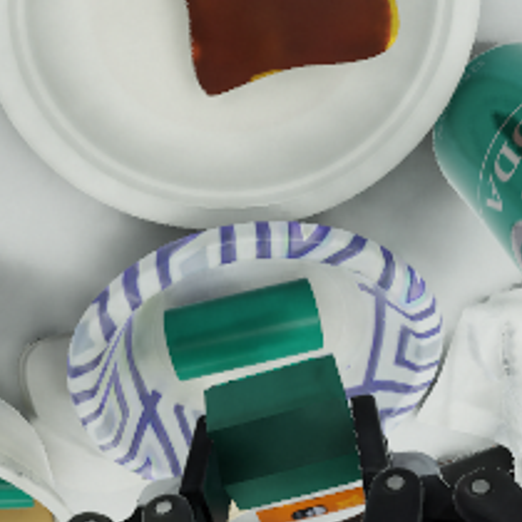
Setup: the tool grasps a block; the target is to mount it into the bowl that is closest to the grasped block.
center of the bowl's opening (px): (263, 391)
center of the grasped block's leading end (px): (277, 384)
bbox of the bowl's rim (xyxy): [98, 259, 419, 478]
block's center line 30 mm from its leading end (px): (292, 458)
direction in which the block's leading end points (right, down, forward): [-0.14, -0.64, 0.75]
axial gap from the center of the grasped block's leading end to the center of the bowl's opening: 2.23 cm
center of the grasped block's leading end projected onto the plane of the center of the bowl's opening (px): (267, 338)
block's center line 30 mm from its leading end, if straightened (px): (294, 458)
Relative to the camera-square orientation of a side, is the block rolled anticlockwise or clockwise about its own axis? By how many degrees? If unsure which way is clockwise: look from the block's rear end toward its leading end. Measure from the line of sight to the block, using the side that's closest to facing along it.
anticlockwise, 7°
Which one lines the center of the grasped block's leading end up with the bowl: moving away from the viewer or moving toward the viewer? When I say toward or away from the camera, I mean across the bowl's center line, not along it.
away
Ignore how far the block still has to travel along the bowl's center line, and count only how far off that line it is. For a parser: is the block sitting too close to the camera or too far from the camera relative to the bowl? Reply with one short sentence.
It is too close to the camera.
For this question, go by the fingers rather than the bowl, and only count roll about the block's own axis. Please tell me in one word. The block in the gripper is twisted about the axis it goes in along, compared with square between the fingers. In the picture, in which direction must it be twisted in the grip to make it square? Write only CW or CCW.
CW
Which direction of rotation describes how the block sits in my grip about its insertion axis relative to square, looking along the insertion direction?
Counterclockwise
